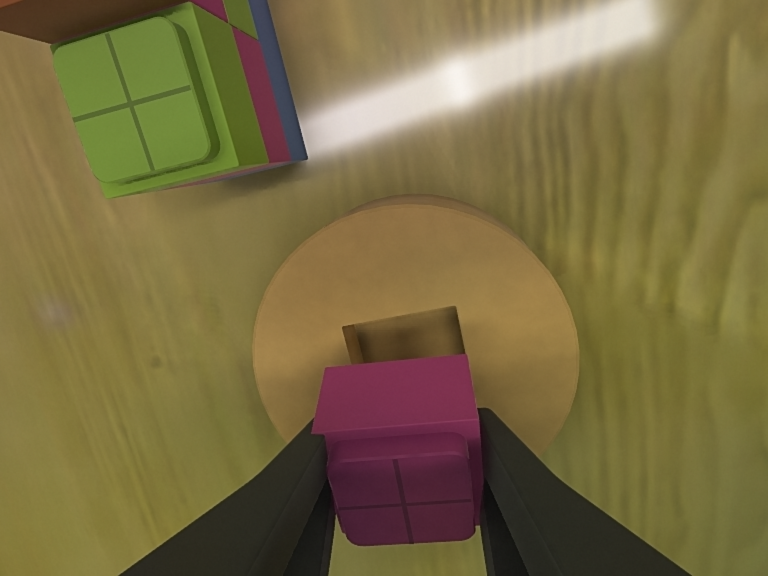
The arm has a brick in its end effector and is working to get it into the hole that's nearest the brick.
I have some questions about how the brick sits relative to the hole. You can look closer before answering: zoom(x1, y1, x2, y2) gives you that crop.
zoom(250, 160, 610, 520)
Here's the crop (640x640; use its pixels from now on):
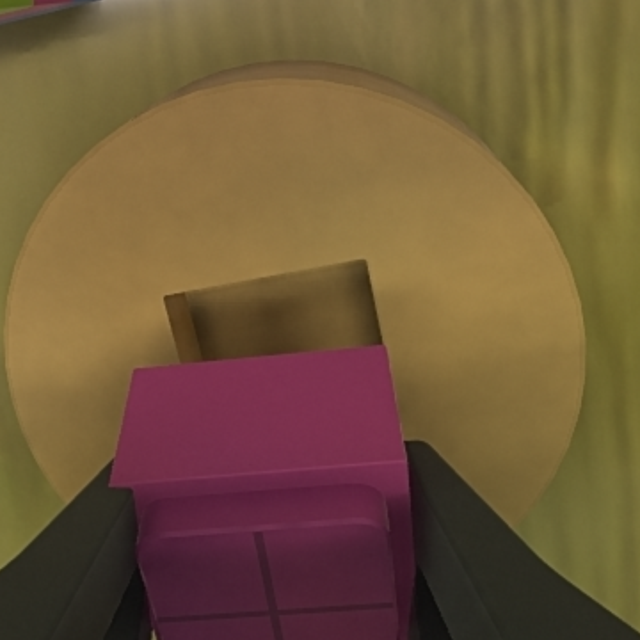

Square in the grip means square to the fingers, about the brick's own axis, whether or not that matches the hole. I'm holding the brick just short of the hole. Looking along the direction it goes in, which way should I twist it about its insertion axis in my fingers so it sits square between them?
Clockwise

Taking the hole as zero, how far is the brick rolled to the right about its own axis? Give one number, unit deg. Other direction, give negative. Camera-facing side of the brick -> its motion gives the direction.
5.7

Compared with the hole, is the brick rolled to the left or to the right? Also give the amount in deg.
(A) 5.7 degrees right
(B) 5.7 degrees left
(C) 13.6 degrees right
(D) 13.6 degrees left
A

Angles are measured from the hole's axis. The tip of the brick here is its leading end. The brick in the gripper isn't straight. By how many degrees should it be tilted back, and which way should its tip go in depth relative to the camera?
14.3°, tip away from the camera

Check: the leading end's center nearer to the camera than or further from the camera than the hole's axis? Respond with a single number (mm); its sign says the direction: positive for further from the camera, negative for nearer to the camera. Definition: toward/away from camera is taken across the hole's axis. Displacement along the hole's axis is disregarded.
-0.4

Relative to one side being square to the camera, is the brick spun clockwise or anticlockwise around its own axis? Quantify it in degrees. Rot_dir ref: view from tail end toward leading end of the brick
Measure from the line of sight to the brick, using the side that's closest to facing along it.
anticlockwise, 7.3 degrees
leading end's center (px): [273, 450]
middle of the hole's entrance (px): [284, 371]
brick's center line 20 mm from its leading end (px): [273, 578]
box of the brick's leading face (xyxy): [131, 344, 401, 540]
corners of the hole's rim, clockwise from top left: [162, 295], [365, 258], [404, 446], [210, 475]
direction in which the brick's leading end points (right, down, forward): [0.03, -0.51, 0.86]
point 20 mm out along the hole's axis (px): [276, 434]

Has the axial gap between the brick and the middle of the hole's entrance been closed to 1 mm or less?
no
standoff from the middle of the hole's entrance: 25.1 mm
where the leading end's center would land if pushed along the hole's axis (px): [284, 369]
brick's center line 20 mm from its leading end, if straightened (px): [261, 543]
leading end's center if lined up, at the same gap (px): [273, 453]
